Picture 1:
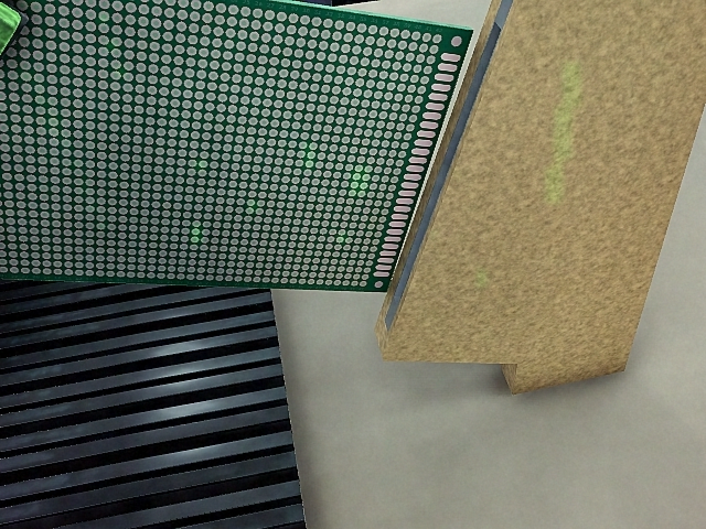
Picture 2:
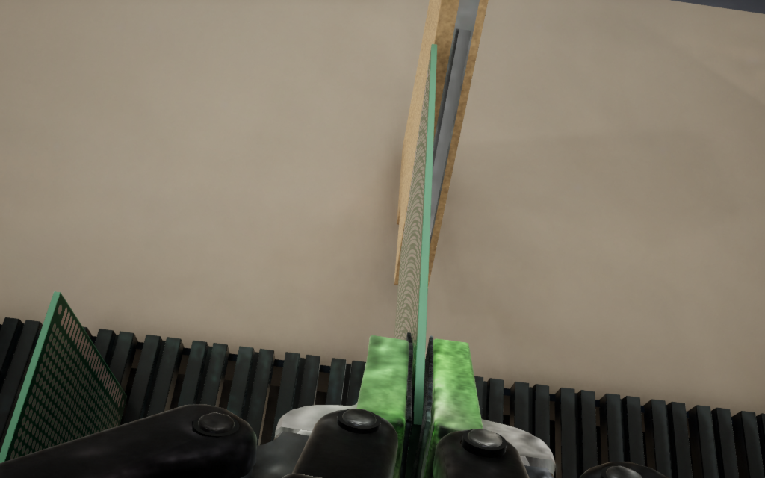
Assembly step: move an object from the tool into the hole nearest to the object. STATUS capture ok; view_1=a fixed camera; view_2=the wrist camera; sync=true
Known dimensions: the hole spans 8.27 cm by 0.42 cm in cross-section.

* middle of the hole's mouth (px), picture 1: (439,182)
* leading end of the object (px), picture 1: (424,176)
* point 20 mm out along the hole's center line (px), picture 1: (363,175)
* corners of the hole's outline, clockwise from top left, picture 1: (494,21), (501,29), (397,306), (393,296)
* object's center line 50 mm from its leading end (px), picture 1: (230,160)
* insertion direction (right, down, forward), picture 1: [0.95, 0.06, 0.29]
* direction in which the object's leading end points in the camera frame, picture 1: [0.96, 0.04, 0.29]
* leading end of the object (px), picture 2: (416,159)
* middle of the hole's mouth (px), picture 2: (440,152)
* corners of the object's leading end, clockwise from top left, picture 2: (431,43), (437,44), (405,252), (400,251)
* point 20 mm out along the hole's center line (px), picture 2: (439,194)
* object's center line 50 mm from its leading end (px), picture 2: (409,278)
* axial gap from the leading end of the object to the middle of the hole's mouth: 1.4 mm
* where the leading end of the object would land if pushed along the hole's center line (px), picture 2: (417,157)
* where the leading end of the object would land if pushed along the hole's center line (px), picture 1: (429,176)
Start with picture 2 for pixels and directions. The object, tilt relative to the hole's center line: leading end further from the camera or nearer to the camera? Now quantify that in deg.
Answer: nearer, 1°
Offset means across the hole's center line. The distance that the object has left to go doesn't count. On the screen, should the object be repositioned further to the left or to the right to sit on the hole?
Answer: It should be repositioned further to the right.
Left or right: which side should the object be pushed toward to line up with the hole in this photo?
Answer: right
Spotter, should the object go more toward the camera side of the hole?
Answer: Yes
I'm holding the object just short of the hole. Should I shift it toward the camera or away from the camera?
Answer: I should shift it toward the camera.
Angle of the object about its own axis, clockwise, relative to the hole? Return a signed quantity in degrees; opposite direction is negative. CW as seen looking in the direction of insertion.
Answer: -1
